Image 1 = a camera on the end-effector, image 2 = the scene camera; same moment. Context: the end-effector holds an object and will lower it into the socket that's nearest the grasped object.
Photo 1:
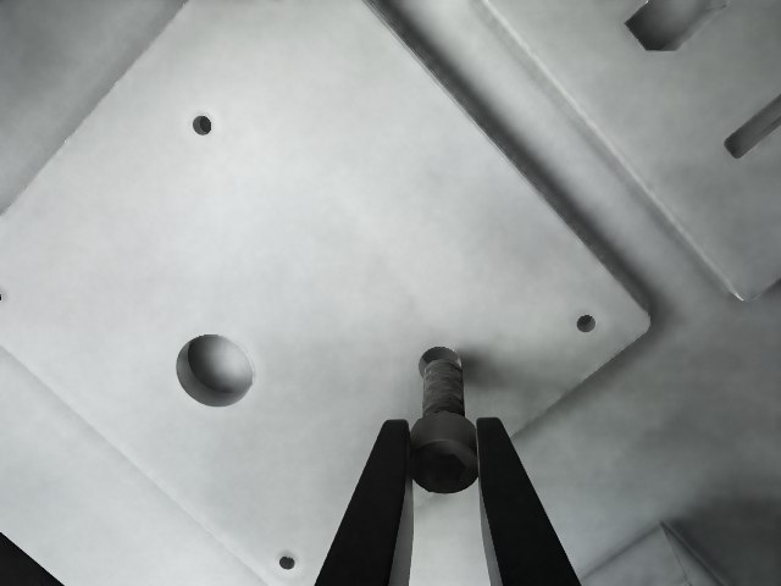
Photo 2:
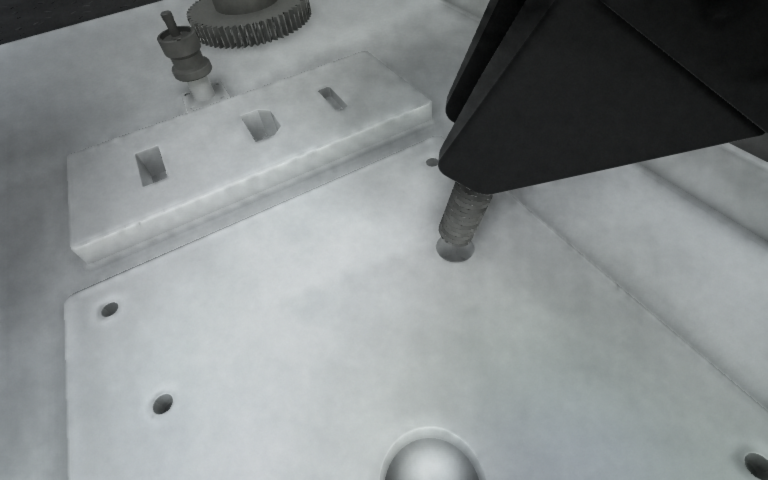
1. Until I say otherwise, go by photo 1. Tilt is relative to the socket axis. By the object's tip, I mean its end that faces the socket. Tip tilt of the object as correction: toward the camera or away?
As correction, the tip should be tilted 12° away from the camera.

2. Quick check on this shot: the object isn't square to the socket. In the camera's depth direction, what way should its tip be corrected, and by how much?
Away from the camera, 12°

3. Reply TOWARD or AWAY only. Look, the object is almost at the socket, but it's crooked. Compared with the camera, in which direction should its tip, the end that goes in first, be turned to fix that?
AWAY

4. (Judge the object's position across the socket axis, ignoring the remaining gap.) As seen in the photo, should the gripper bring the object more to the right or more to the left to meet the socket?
It should bring it more to the left.
